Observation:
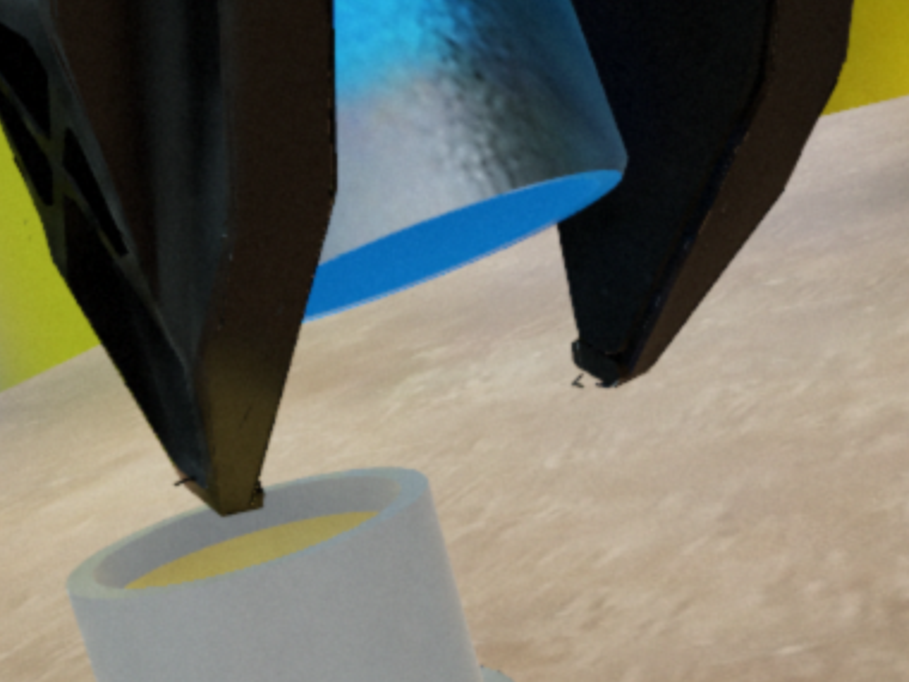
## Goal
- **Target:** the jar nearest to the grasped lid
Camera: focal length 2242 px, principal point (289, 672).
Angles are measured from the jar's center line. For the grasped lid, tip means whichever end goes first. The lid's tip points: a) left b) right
b
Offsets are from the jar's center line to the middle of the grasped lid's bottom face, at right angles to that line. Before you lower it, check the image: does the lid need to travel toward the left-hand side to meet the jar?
Yes
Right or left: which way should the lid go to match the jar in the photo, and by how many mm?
Left, 17.0 mm
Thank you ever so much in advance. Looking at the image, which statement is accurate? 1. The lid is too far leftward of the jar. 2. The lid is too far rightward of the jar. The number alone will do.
2
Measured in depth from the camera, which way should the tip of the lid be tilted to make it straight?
Away from the camera
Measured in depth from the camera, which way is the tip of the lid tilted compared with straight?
Toward the camera
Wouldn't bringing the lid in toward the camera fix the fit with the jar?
Yes
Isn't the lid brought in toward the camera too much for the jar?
No
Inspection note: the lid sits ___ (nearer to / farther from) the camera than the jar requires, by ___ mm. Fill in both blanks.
Farther from, 7.6 mm
